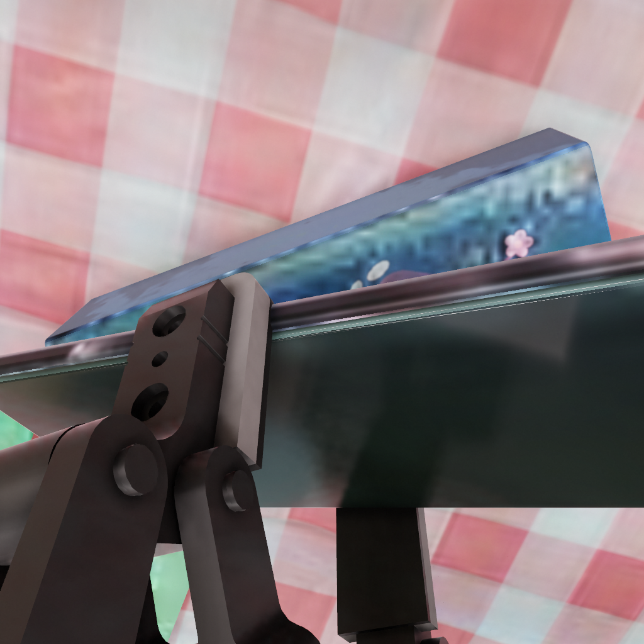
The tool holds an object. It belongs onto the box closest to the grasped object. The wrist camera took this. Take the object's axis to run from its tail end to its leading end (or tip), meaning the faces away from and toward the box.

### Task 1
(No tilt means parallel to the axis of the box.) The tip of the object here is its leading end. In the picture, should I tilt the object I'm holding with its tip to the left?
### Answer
Yes
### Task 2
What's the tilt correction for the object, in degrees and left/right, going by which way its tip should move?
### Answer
5° left
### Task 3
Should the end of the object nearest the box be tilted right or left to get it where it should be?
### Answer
left
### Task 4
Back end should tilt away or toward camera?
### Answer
toward
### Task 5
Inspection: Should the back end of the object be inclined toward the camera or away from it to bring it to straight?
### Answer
The back end should be inclined 29° toward the camera.
